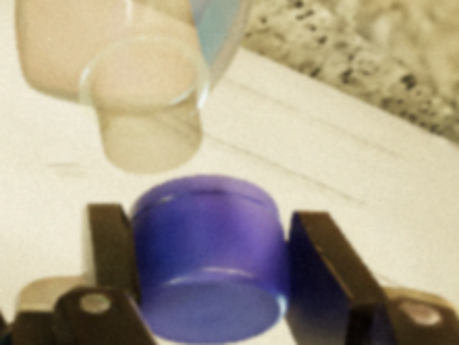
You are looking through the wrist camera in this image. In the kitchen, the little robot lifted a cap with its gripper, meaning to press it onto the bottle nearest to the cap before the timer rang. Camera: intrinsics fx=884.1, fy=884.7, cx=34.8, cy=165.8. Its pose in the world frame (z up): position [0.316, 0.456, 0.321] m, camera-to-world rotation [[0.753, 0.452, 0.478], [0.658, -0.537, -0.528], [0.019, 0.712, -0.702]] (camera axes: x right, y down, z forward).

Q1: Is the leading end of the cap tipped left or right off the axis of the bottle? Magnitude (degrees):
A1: 5 deg right
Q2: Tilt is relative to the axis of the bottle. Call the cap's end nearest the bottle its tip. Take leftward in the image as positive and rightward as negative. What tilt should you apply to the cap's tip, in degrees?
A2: 5°
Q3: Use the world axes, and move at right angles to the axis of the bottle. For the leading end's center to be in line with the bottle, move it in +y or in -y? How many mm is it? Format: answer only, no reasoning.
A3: 10.2 mm -y
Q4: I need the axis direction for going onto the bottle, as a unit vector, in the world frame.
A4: [0.00, 0.00, -1.00]
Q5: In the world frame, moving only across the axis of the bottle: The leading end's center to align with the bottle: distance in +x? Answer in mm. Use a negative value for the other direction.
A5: 1.7
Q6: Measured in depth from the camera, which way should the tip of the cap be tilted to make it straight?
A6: Away from the camera
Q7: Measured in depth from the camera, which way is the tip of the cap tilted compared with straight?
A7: Toward the camera
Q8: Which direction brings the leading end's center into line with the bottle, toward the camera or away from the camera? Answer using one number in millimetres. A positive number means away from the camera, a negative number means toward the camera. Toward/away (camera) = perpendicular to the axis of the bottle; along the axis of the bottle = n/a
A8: 7.3
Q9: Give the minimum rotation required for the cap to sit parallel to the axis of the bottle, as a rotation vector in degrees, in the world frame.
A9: [-8, -2, 0]
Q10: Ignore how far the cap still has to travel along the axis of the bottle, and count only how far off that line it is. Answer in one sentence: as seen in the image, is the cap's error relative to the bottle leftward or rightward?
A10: Its error is rightward.
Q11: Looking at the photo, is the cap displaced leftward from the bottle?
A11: No
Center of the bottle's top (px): (152, 141)
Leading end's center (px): (201, 216)
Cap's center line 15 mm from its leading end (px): (206, 283)
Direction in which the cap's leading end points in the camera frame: [0.04, -0.80, 0.60]
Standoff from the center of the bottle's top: 30.9 mm
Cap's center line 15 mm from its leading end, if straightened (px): (213, 277)
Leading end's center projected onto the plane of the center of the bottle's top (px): (180, 112)
